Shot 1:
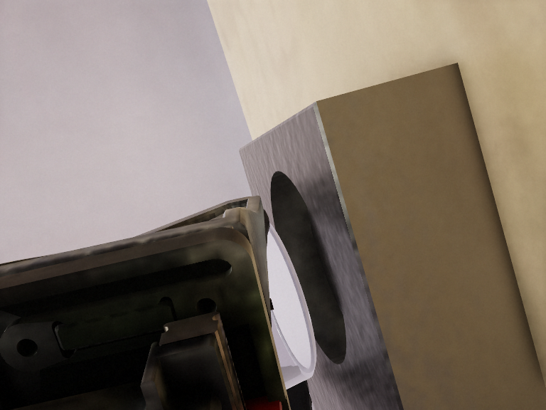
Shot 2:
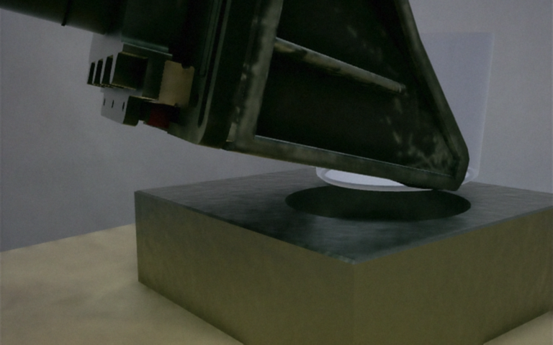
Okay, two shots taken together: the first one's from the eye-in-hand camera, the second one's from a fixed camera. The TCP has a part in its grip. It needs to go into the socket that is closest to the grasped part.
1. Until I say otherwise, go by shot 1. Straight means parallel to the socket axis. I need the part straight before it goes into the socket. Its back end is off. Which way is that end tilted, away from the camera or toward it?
Toward the camera.

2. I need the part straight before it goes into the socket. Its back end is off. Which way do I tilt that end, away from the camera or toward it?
Away from the camera.

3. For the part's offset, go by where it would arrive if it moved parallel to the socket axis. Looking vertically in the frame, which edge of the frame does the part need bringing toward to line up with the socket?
The top edge

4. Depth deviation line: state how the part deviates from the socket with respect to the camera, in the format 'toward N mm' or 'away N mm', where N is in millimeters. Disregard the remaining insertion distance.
away 20.9 mm

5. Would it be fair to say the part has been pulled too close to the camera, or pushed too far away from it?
pushed
